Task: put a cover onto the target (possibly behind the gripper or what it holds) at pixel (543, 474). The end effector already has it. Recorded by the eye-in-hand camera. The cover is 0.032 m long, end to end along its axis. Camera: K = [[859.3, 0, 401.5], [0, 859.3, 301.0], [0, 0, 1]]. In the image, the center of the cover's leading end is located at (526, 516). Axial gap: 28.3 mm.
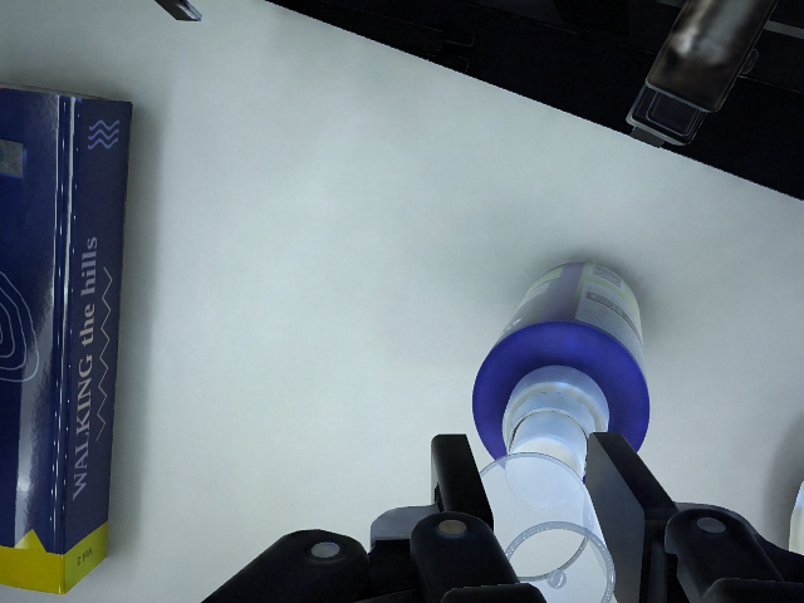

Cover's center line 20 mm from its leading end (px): (544, 553)
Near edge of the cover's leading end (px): (539, 452)
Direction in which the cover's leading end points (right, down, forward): [-0.01, -0.07, 1.00]
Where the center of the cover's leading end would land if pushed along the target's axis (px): (539, 465)
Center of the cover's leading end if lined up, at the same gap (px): (530, 527)

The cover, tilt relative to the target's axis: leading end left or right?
Left

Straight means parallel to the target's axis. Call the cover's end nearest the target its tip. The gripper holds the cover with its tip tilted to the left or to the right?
The tip is tilted to the left.

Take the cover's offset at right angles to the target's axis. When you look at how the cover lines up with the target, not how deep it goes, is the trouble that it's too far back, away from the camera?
No

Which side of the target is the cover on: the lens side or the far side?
the lens side

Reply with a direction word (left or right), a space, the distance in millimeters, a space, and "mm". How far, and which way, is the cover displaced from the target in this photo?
left 1.3 mm

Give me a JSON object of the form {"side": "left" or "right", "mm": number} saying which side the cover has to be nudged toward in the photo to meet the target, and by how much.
{"side": "right", "mm": 1.3}

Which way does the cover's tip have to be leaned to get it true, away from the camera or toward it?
Toward

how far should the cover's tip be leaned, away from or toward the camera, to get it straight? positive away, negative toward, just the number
-9°
